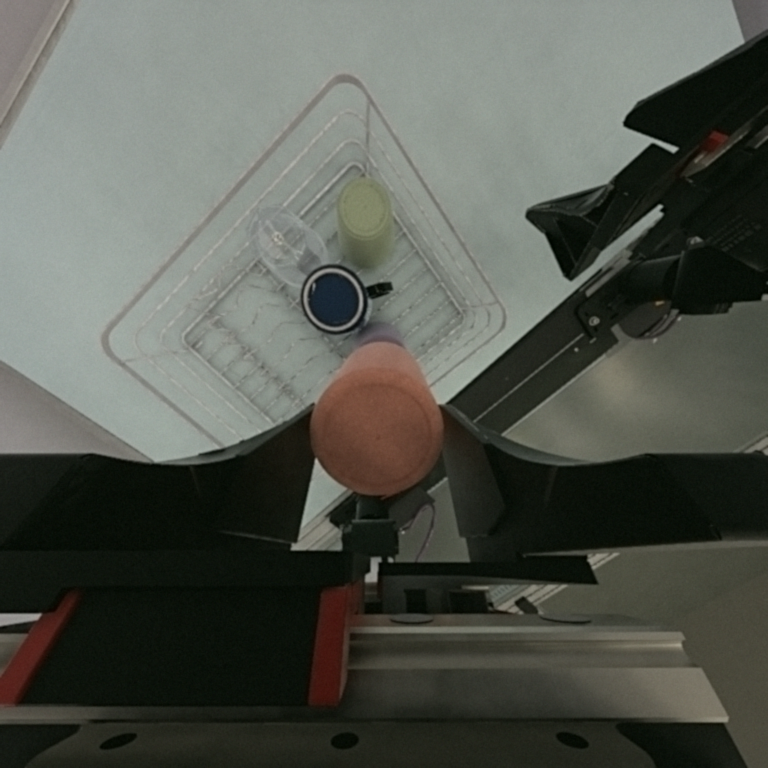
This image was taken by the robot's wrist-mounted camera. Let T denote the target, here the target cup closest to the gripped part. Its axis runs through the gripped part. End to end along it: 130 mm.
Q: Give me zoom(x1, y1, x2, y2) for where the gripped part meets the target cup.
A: zoom(290, 280, 490, 480)
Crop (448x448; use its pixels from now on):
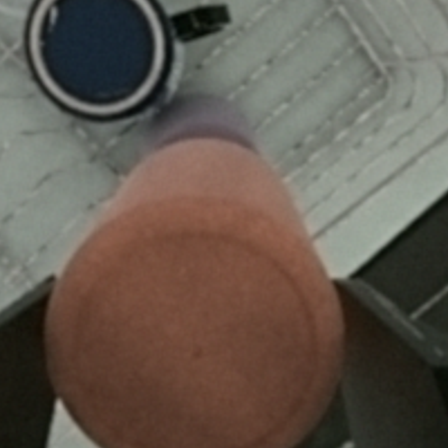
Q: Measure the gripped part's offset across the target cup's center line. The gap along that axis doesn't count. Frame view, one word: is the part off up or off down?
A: down
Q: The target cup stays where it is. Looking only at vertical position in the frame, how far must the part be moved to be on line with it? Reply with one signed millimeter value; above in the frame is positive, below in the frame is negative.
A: +17.6 mm
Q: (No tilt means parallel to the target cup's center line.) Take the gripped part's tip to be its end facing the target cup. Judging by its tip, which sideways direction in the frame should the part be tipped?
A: Left
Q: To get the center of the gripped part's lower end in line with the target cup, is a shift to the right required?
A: yes
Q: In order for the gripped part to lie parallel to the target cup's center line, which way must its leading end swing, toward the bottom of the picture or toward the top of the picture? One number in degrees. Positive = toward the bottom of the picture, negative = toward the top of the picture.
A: -5
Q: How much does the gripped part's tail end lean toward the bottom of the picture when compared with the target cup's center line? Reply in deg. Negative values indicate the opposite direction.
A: -5
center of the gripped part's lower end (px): (204,234)
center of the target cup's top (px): (206,187)
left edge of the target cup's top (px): (146,187)
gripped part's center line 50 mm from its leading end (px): (202,260)
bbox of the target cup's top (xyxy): [147, 127, 265, 243]
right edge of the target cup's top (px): (266,186)
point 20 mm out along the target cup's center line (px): (208,195)
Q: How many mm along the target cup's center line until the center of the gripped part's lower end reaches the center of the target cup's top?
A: Hard to tell when looking along the axis: roughly 17 to 44 mm. A side view would settle it.
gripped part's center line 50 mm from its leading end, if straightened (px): (209,272)
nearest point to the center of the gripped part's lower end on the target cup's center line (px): (208,197)
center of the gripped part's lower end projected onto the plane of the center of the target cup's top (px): (202,221)
